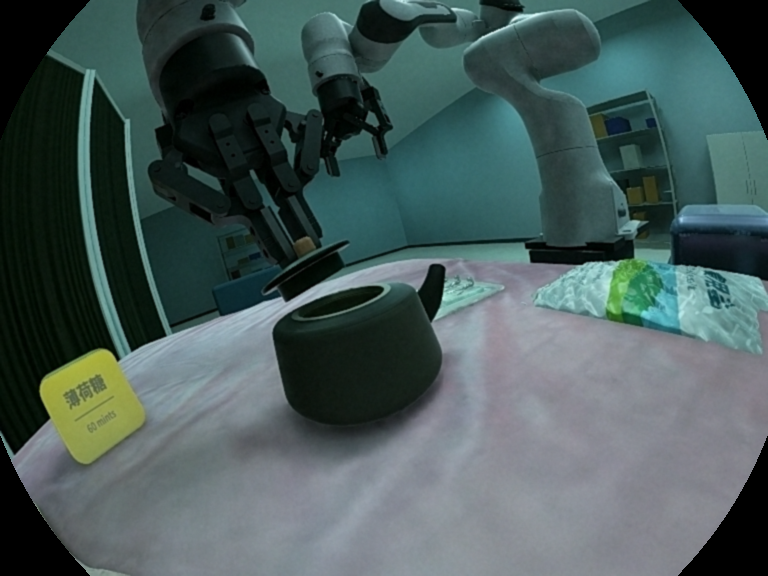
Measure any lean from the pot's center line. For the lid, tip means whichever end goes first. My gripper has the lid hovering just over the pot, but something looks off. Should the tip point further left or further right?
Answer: Further left.

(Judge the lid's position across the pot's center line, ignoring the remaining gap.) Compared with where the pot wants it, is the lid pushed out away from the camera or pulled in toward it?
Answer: Pushed out

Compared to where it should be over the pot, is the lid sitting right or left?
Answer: left

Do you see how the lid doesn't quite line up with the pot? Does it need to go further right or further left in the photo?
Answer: It needs to go further right.

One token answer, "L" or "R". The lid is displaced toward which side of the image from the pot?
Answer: L

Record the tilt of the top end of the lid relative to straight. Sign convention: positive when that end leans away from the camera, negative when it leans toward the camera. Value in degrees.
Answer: 6°

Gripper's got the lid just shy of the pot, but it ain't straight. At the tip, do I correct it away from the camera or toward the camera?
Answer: Away
